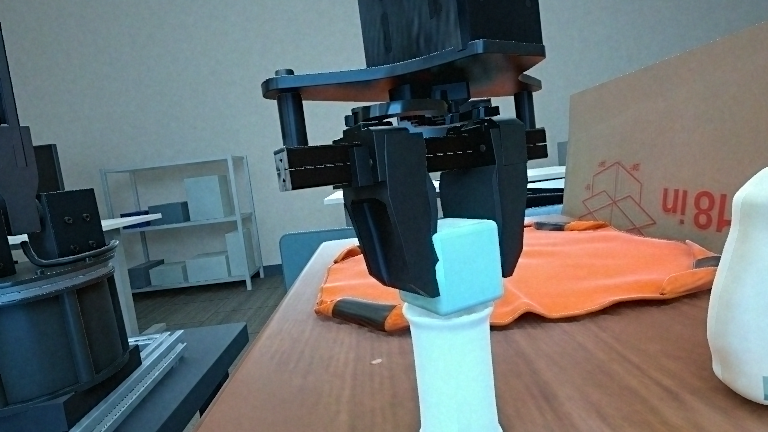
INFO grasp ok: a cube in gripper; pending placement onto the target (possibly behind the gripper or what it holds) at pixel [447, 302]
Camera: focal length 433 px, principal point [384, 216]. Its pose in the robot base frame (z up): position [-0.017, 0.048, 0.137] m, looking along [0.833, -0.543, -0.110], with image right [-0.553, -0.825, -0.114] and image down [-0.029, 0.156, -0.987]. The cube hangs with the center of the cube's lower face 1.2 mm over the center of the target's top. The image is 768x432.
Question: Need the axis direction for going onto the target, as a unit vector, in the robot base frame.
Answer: [0.00, 0.00, -1.00]
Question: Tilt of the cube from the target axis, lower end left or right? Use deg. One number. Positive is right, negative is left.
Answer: 0
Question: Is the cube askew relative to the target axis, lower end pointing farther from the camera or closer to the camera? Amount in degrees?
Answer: Closer, 1 deg
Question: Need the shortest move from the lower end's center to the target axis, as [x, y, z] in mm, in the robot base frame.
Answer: [1.9, 0.0, 0.0]
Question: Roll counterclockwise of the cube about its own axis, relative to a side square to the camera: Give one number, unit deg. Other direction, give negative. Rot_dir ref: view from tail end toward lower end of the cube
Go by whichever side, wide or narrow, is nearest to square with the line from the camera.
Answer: 35
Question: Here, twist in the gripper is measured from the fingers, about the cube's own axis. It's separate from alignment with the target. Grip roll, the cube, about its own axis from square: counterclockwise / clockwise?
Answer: Clockwise
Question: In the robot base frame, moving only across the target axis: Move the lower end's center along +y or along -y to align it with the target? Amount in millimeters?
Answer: 0 mm
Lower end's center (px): [450, 300]
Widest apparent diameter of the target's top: 92 px
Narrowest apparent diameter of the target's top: 29 px
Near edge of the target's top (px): [448, 319]
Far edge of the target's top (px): [445, 289]
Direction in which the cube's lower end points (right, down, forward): [0.12, 0.99, 0.10]
